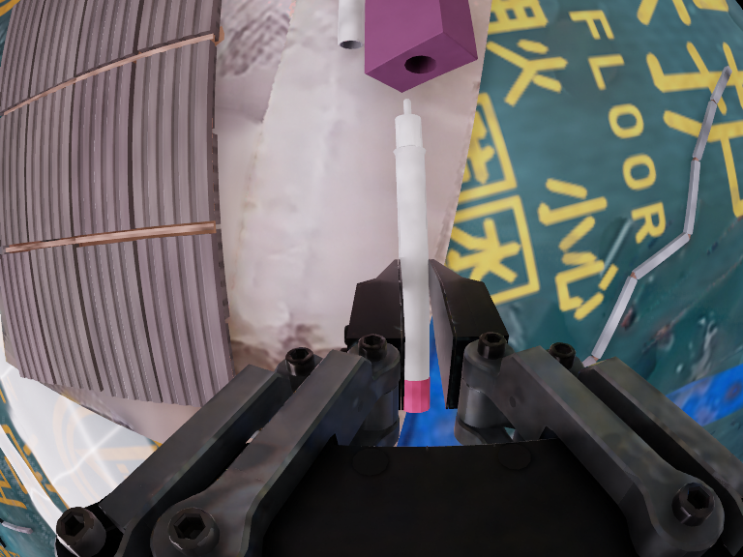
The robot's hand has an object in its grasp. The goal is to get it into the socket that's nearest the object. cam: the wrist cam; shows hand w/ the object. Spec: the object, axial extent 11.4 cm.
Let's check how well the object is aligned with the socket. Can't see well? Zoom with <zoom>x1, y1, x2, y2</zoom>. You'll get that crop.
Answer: <zoom>300, 0, 530, 230</zoom>
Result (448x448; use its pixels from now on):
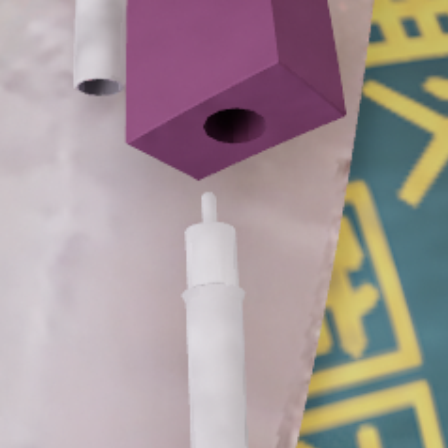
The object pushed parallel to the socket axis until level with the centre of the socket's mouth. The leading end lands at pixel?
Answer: (205, 129)
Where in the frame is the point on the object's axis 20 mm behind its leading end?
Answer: (213, 288)
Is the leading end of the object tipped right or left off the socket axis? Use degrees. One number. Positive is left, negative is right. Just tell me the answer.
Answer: 1
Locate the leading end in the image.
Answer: (208, 192)
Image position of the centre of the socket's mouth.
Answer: (235, 126)
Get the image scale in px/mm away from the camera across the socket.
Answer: 2.8
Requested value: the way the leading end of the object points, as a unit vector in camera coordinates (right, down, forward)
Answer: [-0.03, -1.00, -0.01]
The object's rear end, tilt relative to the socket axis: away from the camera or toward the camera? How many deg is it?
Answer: 5 degrees away
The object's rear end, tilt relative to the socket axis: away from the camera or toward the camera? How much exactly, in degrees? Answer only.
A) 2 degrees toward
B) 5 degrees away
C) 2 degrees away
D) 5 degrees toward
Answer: B
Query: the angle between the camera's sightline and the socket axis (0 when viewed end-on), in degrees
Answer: 55
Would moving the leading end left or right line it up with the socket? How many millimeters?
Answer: 6 mm right
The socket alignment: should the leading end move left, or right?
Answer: Right
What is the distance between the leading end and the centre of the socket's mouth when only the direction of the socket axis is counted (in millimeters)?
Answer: 15
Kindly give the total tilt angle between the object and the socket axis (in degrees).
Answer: 5
